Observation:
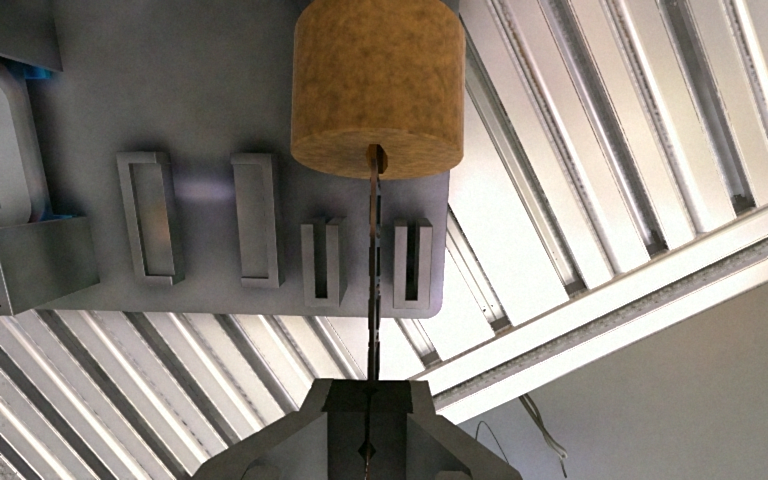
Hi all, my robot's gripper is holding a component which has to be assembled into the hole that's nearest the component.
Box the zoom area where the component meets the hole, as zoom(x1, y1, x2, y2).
zoom(120, 60, 540, 480)
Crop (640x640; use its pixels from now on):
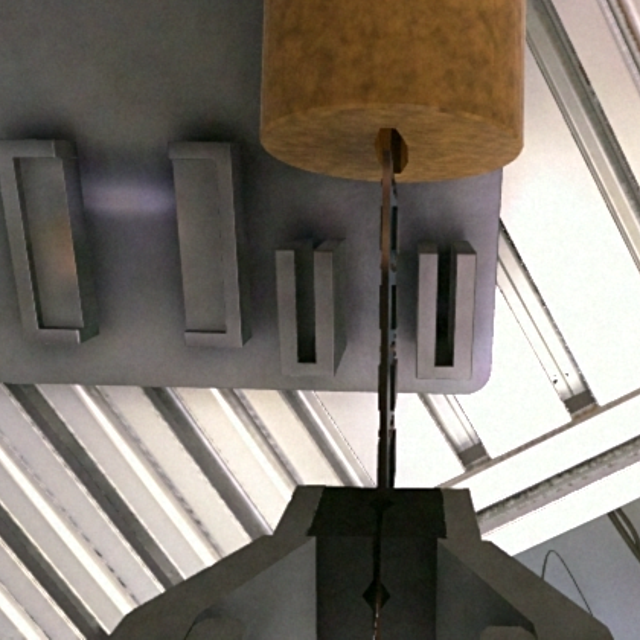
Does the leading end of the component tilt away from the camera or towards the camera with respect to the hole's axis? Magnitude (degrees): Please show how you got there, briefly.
Leading end at (391, 172)
50 mm back along its center line: (387, 422)
If it were straight, that would be at (384, 421)
The difference has a component of 1.7 px towards the camera
At about 1.37 px/mm, that's 1.7 / 1.37 = 1.2 mm
Its tail end leans asin(1.2 / 50) = 1° that way, so its leading end points away from the camera
Answer: 1 degree away
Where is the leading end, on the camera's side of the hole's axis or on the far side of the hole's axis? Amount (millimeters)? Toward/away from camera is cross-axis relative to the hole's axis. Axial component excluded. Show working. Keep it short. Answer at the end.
Leading end at (391, 172), hole at (392, 154)
Gap along the axis ≈ 4.5 mm
Pushed straight in, it lands at (391, 150)
Its miss has a component of 3.6 px towards the camera
Scale that way ≈ 1.36 px/mm
Offset = 3.6 / 1.36 = 2.6 mm
Answer: 2.6 mm to the camera's side
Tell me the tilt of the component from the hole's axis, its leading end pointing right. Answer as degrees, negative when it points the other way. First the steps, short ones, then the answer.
Leading end at (391, 172)
50 mm back along its center line: (387, 422)
If it were straight, that would be at (384, 421)
The difference has a component of 3.0 px right
At about 5.04 px/mm, that's 3.0 / 5.04 = 0.6 mm
Its tail end leans asin(0.6 / 50) = 1° that way, so its leading end points left
Answer: -1
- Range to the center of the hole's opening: 10.5 cm
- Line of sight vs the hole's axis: 74 degrees
